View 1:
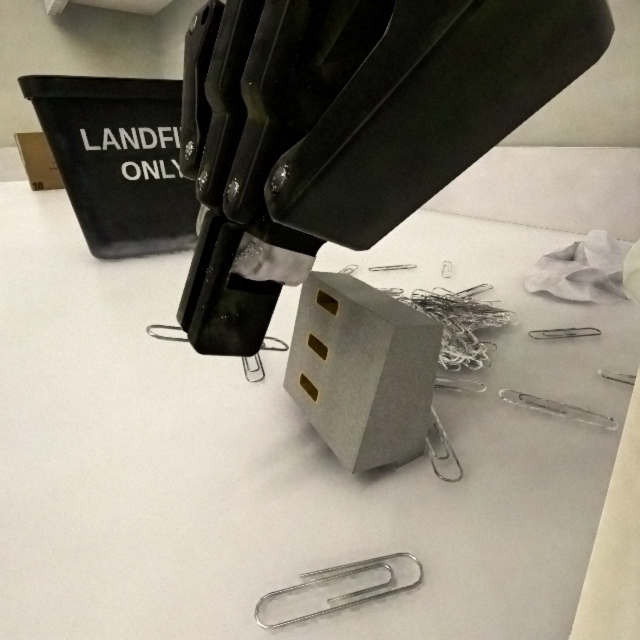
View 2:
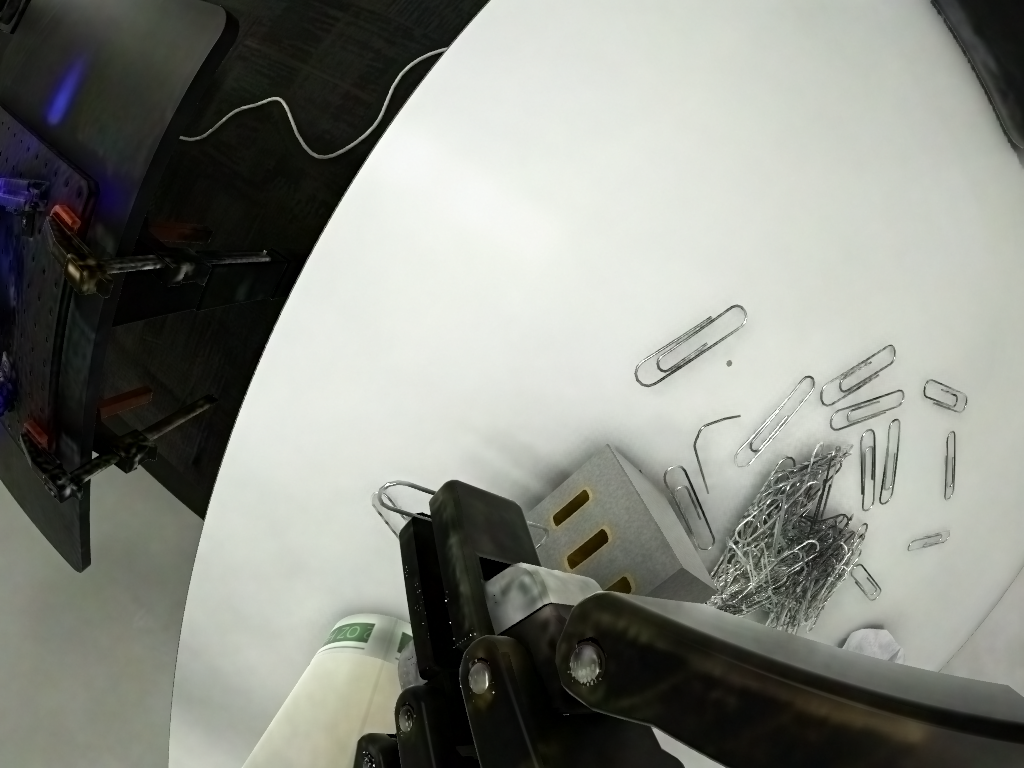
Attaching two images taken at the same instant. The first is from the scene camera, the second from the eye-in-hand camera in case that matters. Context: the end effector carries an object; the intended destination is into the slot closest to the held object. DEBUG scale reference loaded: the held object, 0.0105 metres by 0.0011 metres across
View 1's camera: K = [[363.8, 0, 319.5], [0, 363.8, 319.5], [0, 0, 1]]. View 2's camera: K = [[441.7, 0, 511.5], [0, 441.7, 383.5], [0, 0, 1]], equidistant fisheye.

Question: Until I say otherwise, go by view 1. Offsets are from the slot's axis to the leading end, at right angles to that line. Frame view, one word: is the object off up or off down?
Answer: up
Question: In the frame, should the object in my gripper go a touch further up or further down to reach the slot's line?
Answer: down
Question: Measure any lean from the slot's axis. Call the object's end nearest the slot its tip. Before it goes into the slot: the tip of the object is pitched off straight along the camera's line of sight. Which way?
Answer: Away from the lens
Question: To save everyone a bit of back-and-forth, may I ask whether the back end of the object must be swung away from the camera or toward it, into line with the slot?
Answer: Away
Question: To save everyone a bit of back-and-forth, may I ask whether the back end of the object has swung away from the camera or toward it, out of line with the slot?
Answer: Toward
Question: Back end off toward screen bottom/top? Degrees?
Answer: Toward screen top, 7°
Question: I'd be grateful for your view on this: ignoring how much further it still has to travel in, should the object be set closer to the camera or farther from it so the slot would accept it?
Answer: farther
